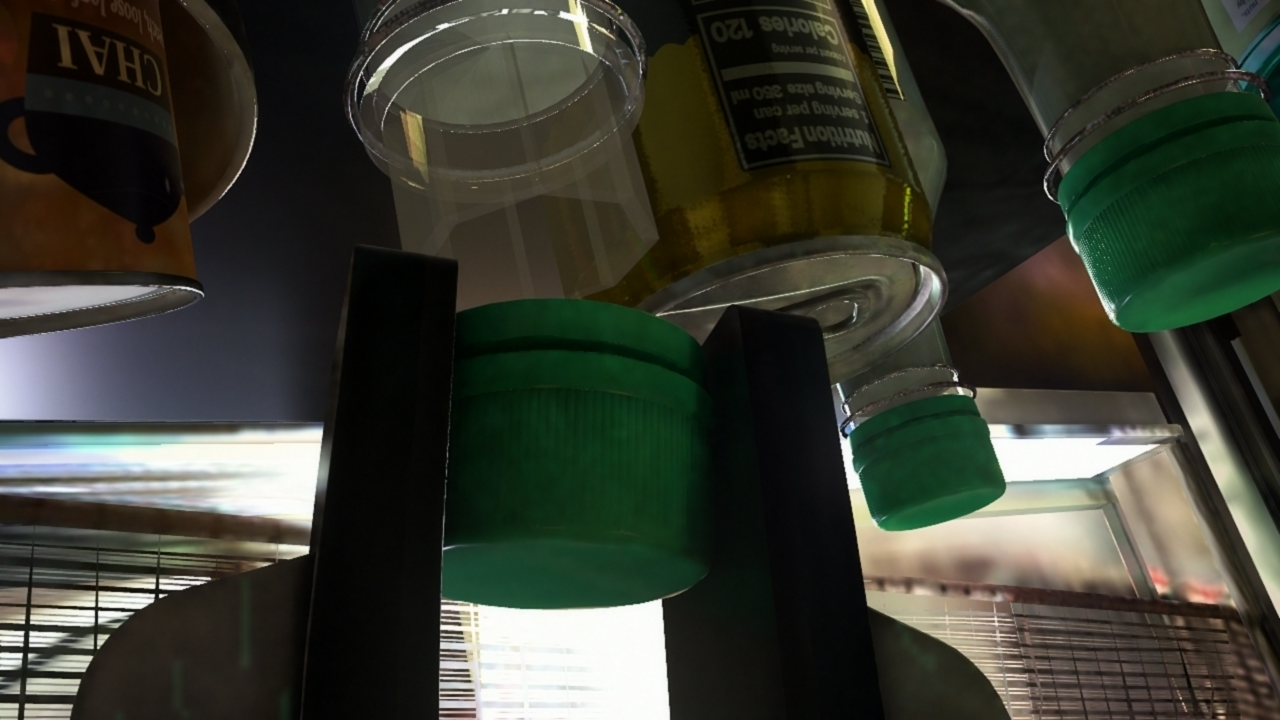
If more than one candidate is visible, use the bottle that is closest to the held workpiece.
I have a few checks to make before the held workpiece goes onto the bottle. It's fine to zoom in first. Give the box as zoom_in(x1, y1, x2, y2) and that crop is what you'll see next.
zoom_in(190, 0, 910, 720)
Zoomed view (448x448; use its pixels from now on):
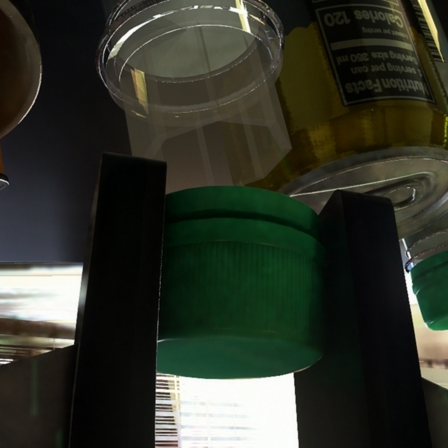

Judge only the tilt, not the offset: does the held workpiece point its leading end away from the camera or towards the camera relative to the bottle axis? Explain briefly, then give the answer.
If it were straight, the held workpiece would be seen about 67° from end-on
It's seen about 66° from end-on
Its back end leans 67 - 66 = 1° towards the camera, so its leading end points away from the camera
Answer: Away

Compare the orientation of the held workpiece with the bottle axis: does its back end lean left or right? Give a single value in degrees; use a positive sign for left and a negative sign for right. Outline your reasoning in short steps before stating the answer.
Leading end at [229, 227]
10 mm back along its center line: [227, 297]
If it were straight, that would be at [244, 296]
The difference has a component of 16.6 px left
At about 7.74 px/mm, that's 16.6 / 7.74 = 2.1 mm
Its back end leans asin(2.1 / 10) = 12° that way, so its leading end points right
Answer: 12

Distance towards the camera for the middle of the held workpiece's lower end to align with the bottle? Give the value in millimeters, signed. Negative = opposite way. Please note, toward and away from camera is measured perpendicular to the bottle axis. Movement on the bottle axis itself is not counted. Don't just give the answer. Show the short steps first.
Leading end at [229, 227], bottle at [215, 159]
Gap along the axis ≈ 7.8 mm
Pushed straight on, it lands at [218, 177]
Its miss has a component of 19.1 px away from the camera
Scale that way ≈ 3.5 px/mm
Offset = 19.1 / 3.5 = 5.5 mm
Answer: 5.5

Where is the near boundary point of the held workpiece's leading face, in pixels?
[220, 184]

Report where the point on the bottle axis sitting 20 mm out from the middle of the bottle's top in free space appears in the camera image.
[246, 300]

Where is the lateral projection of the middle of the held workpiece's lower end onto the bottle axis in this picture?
[226, 210]
